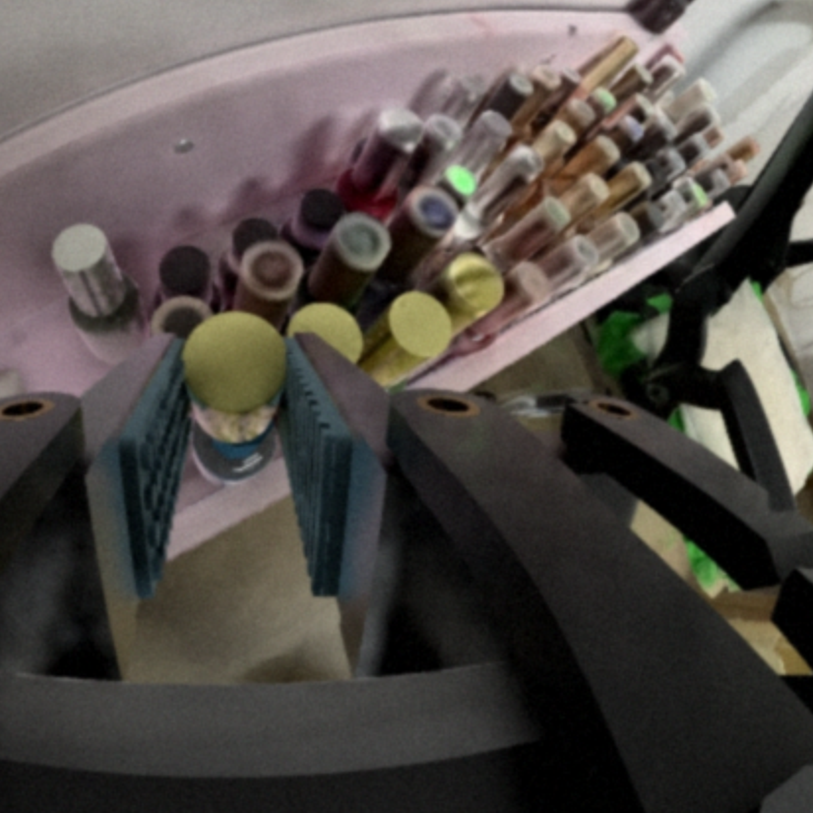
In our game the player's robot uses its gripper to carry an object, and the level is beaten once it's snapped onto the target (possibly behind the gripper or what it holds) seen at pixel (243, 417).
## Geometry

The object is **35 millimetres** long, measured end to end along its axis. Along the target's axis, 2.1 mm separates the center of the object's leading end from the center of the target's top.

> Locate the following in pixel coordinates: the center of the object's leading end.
x=234, y=402

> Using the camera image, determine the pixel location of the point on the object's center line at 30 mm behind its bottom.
x=235, y=367

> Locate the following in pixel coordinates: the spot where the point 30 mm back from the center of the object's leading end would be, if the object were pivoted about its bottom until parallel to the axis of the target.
x=243, y=371

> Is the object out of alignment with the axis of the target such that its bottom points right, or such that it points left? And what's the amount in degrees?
Right, 3°

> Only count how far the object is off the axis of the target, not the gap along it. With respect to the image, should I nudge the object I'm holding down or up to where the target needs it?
down

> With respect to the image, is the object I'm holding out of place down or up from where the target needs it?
up

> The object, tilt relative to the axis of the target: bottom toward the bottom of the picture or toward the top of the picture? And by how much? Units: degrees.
Down, 1°

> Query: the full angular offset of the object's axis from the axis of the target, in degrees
3°
